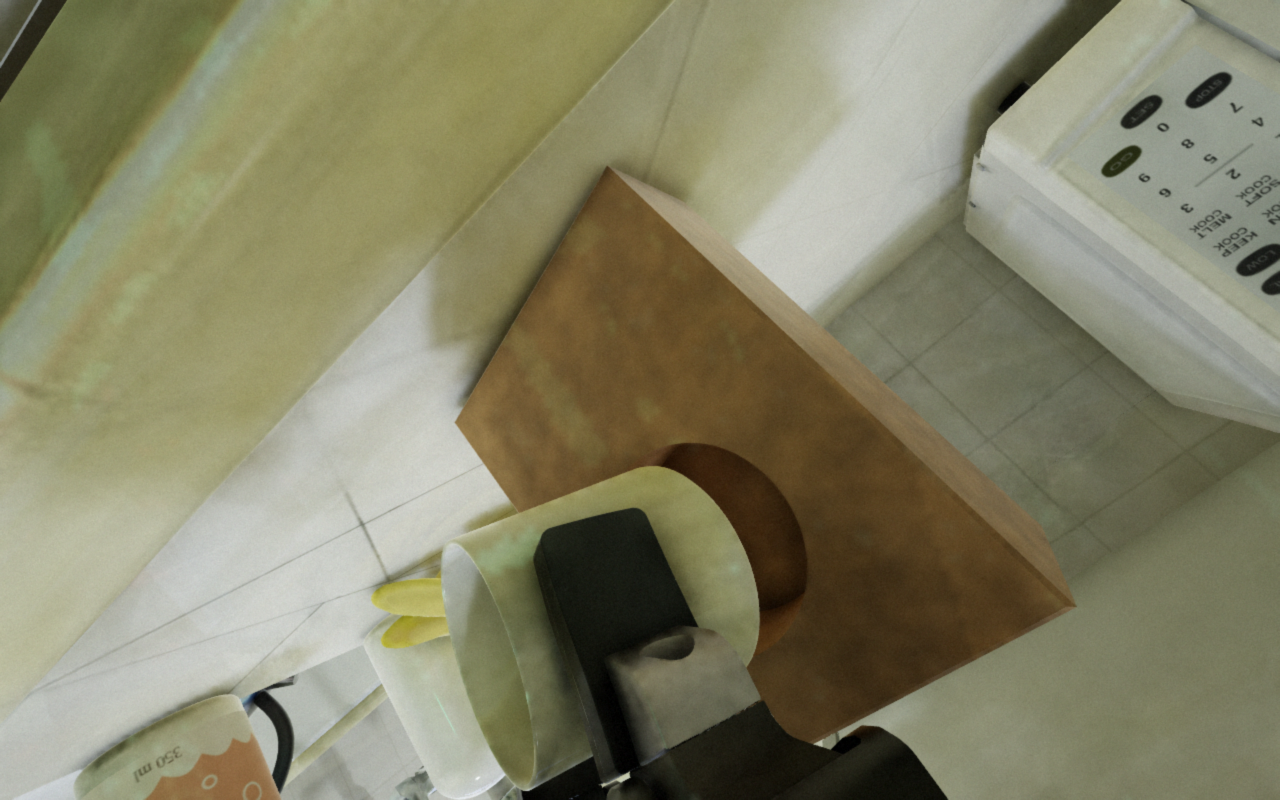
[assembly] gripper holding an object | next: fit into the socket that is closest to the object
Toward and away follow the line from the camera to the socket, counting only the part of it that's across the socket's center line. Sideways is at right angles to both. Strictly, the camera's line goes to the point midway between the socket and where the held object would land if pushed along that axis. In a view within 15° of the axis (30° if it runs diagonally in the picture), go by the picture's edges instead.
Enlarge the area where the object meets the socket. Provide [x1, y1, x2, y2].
[430, 300, 930, 800]
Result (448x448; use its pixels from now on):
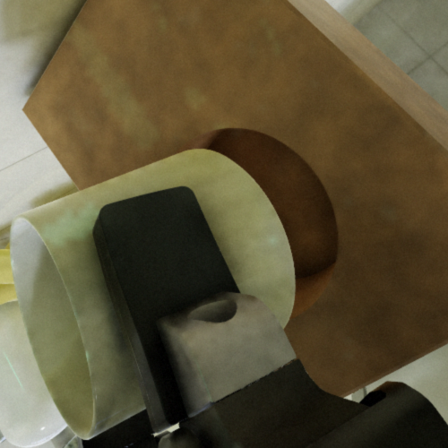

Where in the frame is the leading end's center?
(219, 242)

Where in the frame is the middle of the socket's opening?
(232, 227)

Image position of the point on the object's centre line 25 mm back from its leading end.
(147, 279)

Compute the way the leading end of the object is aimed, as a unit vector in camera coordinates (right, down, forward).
[0.79, -0.19, 0.58]

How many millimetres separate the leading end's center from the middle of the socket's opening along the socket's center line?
11.0 mm

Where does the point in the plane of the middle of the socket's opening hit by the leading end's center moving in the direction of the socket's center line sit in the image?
(235, 228)

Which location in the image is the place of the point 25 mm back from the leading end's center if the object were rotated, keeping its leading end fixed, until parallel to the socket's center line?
(170, 282)

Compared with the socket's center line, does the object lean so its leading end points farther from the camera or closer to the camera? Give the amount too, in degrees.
19° closer

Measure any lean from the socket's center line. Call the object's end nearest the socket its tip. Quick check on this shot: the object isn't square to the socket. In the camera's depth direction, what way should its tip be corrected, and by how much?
Away from the camera, 19°

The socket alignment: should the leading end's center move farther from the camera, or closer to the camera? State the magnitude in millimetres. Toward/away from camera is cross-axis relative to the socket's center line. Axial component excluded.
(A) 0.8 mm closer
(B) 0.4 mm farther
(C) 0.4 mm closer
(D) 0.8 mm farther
D
